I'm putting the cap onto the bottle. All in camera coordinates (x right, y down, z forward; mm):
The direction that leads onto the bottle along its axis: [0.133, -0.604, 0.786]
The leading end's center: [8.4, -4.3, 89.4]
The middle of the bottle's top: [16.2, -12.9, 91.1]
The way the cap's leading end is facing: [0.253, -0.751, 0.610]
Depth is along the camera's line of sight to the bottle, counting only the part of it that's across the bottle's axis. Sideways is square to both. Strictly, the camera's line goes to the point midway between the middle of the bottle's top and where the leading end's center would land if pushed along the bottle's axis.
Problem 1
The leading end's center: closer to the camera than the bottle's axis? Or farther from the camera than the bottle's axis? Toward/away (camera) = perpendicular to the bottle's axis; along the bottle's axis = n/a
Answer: Farther

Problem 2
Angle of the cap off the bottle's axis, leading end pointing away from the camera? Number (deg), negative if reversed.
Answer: -13

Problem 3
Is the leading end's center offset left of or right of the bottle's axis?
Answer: Left

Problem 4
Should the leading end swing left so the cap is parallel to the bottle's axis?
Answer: Yes
